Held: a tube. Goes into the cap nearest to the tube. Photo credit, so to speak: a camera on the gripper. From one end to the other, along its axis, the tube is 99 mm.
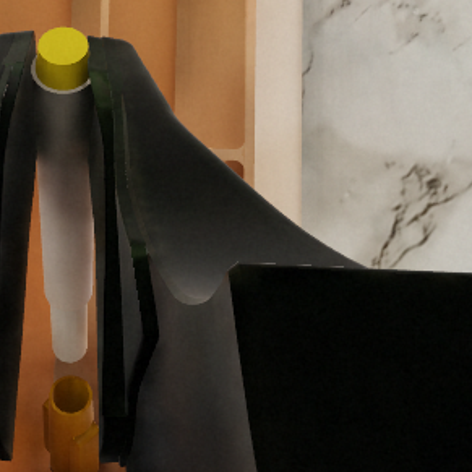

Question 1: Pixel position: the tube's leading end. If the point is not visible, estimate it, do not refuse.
x=69, y=345

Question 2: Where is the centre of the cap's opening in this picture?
x=70, y=395

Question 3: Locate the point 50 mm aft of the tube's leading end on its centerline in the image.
x=67, y=225

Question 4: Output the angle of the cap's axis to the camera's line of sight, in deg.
30°

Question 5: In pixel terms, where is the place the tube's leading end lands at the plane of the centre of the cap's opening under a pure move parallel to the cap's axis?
x=70, y=381

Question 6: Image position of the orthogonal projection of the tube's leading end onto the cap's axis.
x=70, y=359

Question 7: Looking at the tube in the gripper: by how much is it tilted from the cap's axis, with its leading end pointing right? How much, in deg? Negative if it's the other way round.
0

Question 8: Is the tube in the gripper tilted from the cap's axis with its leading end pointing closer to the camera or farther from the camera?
farther

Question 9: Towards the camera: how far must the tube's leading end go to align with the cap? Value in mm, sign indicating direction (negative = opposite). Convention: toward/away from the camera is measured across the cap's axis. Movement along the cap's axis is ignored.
3.3

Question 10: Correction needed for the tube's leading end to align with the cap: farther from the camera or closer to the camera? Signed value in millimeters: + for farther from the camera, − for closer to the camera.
-3.3

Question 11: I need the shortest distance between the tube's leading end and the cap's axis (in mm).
3.3 mm
